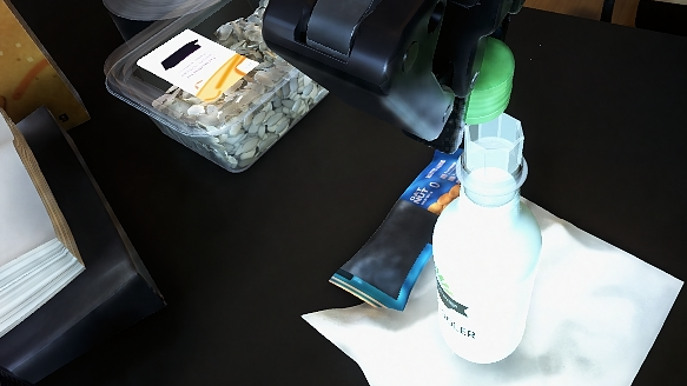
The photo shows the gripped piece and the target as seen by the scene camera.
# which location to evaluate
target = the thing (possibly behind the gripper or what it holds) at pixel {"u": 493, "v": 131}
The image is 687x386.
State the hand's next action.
Swing the gripped piece's upper end 3° left and 8° away from the camera, pivoting on its bottom. Move the gripped piece 8.1 mm right and 8.5 mm toward the camera. Then push it straight on.
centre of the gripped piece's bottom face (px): x=471, y=94
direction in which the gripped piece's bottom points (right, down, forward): [0.10, 0.50, 0.86]
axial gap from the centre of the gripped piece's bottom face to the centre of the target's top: 9.4 mm
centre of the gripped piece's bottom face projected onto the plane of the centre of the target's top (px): x=471, y=114
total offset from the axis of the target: 11.7 mm
